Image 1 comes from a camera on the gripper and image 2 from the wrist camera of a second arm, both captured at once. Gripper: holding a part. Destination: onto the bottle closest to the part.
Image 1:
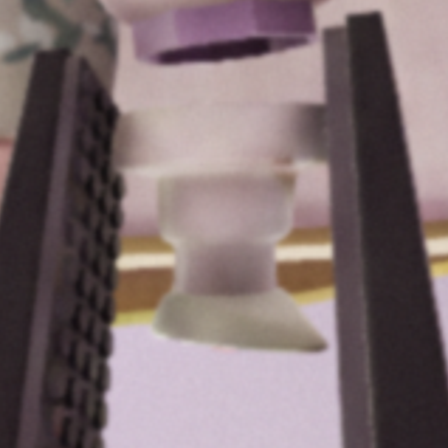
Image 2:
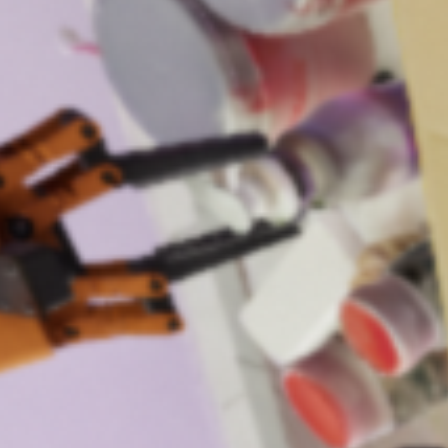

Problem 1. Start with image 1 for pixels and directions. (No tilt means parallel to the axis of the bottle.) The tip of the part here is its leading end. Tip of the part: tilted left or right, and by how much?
Right by 5°
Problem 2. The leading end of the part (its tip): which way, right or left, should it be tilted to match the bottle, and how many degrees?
Left, 5°
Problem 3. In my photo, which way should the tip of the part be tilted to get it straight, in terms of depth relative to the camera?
Toward the camera
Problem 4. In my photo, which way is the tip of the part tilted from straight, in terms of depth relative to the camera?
Away from the camera
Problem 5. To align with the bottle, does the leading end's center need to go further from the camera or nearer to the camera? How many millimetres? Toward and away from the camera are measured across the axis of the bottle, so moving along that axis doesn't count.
Can't tell exactly from this view: probably between 9.0 mm nearer and 2.0 mm further. I'd look again from closer, or from another side.
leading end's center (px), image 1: [231, 110]
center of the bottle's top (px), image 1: [230, 51]
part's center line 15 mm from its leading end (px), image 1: [234, 226]
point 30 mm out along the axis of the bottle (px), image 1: [255, 280]
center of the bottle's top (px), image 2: [286, 179]
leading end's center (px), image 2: [274, 186]
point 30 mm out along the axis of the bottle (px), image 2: [238, 198]
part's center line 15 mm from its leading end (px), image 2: [250, 197]
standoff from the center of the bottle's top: 8.0 mm
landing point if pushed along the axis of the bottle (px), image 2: [286, 181]
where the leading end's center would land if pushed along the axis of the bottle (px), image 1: [225, 52]
